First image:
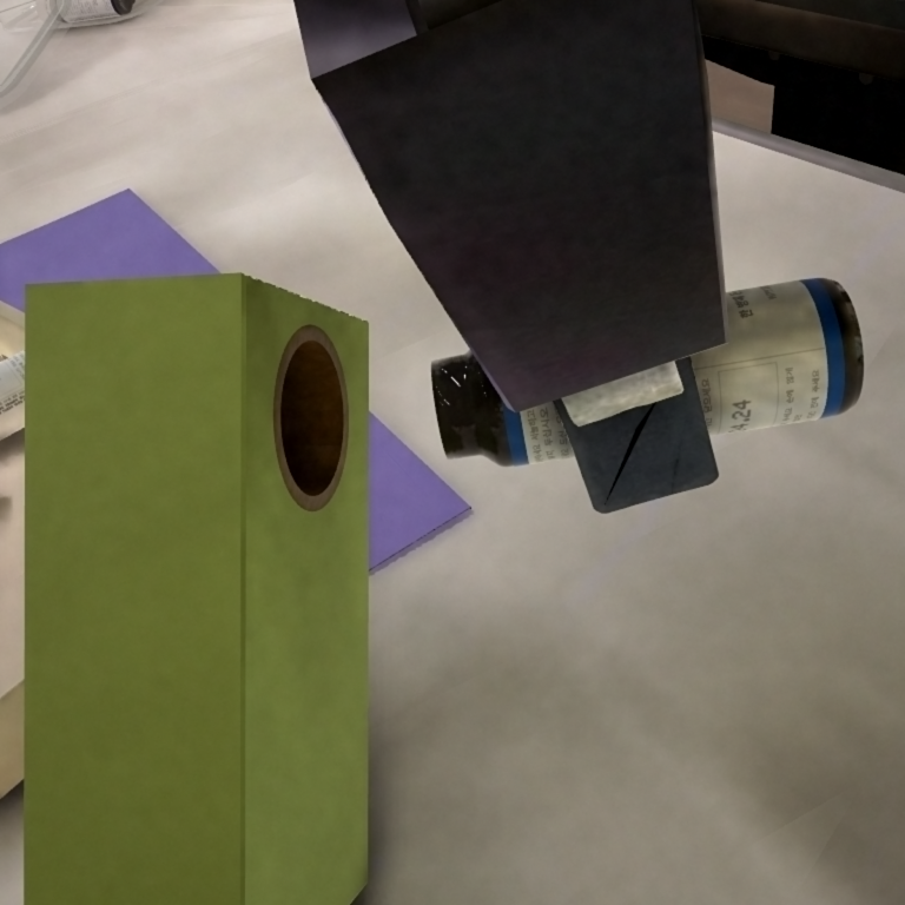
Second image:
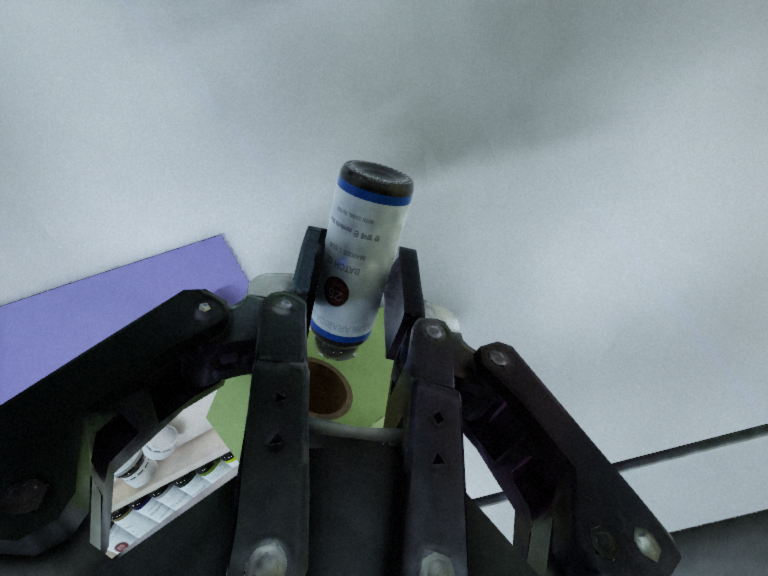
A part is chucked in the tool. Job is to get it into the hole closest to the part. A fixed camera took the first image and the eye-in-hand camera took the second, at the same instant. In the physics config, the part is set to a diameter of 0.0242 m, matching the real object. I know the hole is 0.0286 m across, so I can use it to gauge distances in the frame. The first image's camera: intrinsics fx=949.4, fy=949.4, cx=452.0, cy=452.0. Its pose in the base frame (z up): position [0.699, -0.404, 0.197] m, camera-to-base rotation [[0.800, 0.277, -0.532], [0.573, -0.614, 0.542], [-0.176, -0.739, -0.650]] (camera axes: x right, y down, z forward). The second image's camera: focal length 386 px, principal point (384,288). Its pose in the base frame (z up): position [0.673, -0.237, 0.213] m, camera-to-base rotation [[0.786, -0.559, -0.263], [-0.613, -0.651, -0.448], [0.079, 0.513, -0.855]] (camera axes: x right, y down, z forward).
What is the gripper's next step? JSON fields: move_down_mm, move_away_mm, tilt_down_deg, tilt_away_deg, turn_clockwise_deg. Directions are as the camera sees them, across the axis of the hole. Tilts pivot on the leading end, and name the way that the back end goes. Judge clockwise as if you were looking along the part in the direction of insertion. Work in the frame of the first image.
{"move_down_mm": 1.3, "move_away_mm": -1.1, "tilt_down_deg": 9, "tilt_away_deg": -10, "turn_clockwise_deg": 0}
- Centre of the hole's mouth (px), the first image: (314,418)
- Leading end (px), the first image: (441,409)
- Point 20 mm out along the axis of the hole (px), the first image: (418,417)
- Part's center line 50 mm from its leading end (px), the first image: (723,363)
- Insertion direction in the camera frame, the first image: [-0.96, 0.00, 0.26]
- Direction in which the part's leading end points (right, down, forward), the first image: [-0.98, 0.16, 0.10]
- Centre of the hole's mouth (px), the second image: (316,386)
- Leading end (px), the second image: (335,345)
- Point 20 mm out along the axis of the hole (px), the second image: (335,352)
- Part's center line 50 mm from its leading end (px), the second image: (364,230)
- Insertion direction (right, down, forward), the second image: [-0.47, 0.78, 0.42]
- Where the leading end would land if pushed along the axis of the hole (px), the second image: (312,385)
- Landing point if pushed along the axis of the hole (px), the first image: (316,411)
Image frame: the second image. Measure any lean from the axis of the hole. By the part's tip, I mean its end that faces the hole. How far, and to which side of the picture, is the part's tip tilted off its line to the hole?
12° to the right
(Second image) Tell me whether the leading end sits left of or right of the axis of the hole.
Left
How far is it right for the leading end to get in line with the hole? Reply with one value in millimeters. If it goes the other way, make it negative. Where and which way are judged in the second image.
1.5
